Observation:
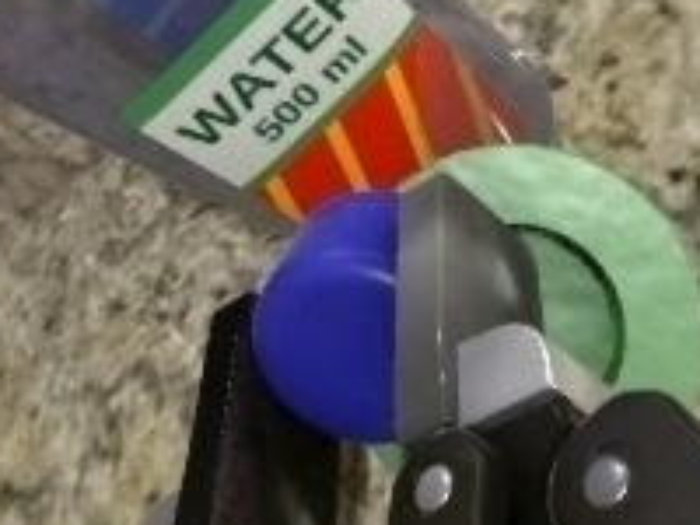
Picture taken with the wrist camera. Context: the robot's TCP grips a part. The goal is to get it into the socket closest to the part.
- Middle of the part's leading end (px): [388, 282]
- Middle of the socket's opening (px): [516, 332]
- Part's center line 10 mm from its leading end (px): [371, 323]
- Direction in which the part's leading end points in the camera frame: [0.23, -0.36, 0.91]
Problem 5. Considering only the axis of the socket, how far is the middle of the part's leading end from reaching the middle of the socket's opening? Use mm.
Can't tell exactly when looking along the axis: probably 0 to 15 mm. A look from the side would help.
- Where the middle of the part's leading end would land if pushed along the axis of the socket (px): [395, 275]
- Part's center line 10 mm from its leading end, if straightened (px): [380, 291]
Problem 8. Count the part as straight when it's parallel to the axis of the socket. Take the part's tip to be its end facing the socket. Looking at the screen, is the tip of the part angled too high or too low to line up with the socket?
Too high
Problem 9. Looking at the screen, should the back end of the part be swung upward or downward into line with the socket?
upward
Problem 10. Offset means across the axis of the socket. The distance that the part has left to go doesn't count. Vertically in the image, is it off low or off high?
High
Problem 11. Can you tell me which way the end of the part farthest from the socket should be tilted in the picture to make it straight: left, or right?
Right
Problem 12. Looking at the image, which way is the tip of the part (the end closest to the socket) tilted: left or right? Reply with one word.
right
